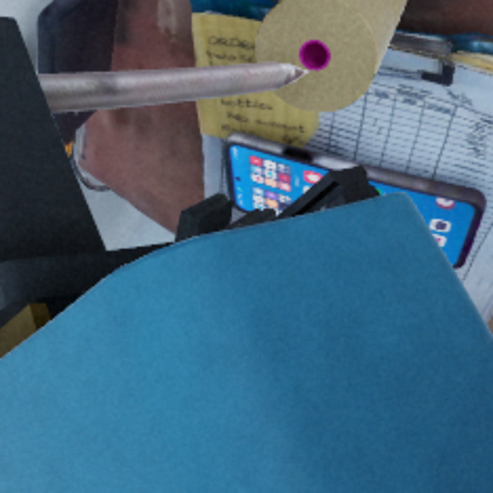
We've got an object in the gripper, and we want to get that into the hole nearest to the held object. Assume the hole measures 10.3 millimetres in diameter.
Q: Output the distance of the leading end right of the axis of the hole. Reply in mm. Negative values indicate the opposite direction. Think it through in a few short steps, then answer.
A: Leading end at [307, 71], hole at [314, 55]
Gap along the axis ≈ 16.7 mm
Pushed straight in, it lands at [319, 54]
Its miss has a component of 4.2 px right
Scale that way ≈ 2.54 px/mm
Offset = 4.2 / 2.54 = 1.7 mm
So: 1.7
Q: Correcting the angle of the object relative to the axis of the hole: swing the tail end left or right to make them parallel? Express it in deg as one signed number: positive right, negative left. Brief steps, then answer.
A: Leading end at [307, 71]
50 mm back along its center line: [215, 81]
If it were straight, that would be at [260, 136]
The difference has a component of 55.5 px left
At about 3.18 px/mm, that's 55.5 / 3.18 = 17.5 mm
Its tail end leans asin(17.5 / 50) = 20° that way, so its leading end points right
So: 20
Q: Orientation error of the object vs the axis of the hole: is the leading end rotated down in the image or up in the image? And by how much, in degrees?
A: 14° down
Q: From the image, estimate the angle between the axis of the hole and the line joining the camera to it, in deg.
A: 27
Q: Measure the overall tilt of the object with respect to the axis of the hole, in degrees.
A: 25
